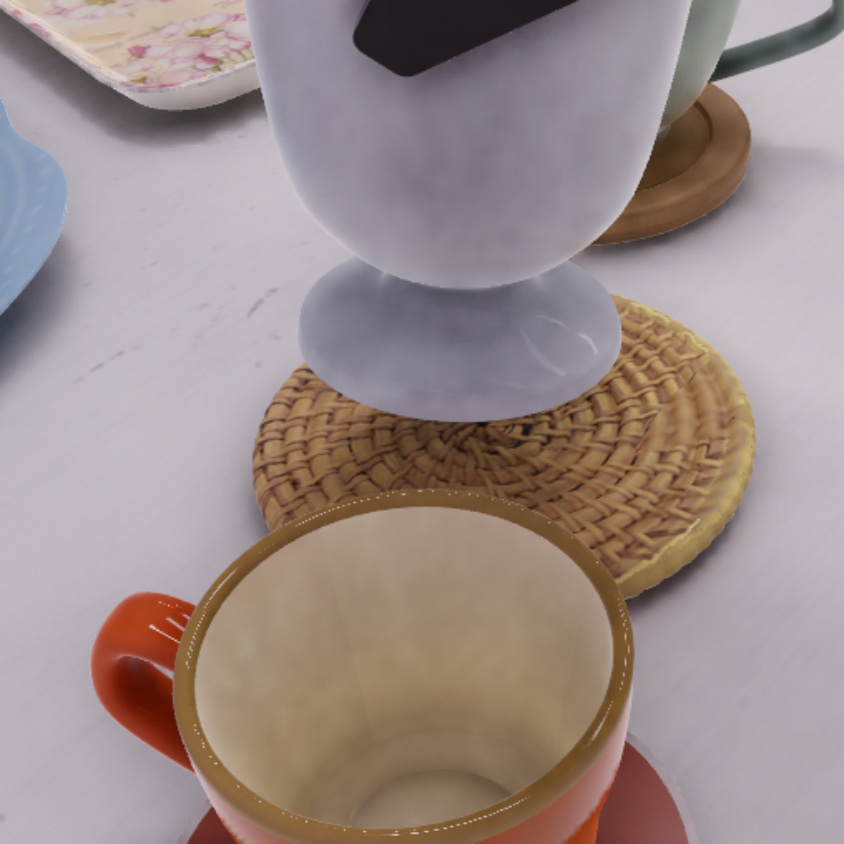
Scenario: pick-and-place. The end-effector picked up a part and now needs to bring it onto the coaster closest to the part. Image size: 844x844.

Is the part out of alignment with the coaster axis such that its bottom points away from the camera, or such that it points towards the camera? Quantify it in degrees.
4° towards
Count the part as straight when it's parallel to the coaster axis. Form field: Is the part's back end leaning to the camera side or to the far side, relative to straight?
The back end leans 4° to the far side.
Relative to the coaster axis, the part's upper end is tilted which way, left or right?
Right
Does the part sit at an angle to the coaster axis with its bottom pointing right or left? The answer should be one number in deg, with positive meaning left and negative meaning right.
+6
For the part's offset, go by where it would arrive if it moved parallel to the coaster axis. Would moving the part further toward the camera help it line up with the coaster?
No
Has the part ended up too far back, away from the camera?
No
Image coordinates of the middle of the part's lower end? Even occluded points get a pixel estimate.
(459, 328)
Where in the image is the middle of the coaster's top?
(502, 423)
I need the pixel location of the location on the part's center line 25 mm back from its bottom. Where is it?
(462, 218)
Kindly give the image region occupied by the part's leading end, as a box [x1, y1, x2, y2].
[297, 249, 621, 422]
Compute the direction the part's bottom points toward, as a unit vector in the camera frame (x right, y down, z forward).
[-0.03, 0.84, 0.54]
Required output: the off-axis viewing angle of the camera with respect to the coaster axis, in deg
50
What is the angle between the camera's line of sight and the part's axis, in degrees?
58
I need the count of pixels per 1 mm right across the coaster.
4.6
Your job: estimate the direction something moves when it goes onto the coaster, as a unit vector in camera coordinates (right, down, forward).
[0.07, 0.79, 0.60]
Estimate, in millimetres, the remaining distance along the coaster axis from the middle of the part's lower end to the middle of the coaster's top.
31.4 mm
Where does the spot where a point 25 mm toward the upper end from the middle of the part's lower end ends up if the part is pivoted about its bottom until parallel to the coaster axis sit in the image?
(448, 224)
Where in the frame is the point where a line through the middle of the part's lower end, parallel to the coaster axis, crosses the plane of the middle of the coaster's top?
(472, 445)
